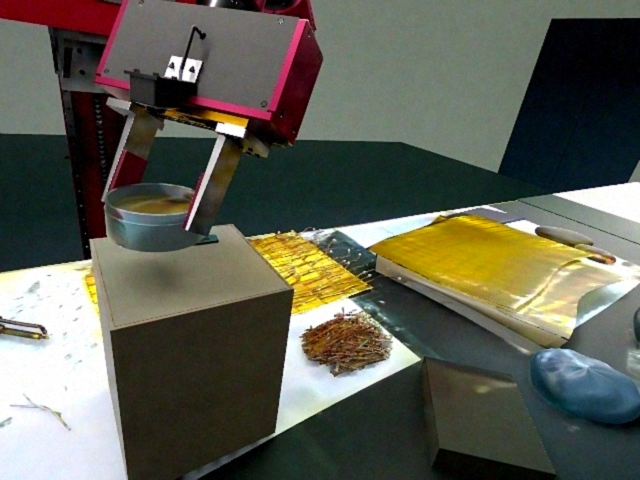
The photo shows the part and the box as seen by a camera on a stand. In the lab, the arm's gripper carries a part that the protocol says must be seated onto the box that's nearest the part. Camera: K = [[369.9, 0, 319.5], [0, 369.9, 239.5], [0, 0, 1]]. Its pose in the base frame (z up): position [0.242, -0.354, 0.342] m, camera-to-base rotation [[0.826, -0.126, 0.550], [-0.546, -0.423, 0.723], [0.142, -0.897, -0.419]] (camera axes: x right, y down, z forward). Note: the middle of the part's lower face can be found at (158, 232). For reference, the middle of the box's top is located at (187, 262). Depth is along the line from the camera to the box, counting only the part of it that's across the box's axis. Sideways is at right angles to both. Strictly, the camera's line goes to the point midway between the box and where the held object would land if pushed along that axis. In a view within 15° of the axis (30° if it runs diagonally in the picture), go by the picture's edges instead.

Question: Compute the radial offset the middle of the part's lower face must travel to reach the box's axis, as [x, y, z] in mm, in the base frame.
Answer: [23.0, 3.2, 0.0]

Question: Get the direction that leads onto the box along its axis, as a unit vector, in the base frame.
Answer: [0.00, 0.00, -1.00]

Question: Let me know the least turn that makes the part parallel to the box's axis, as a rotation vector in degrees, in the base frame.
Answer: [0, -1, 0]

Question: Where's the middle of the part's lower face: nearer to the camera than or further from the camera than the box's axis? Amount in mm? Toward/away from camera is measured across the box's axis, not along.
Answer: 8.5 mm nearer
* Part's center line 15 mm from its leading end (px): (158, 214)

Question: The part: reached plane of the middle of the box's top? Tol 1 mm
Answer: No
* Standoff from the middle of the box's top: 32.8 mm
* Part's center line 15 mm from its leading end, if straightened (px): (157, 214)
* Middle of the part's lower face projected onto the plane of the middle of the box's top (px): (160, 269)
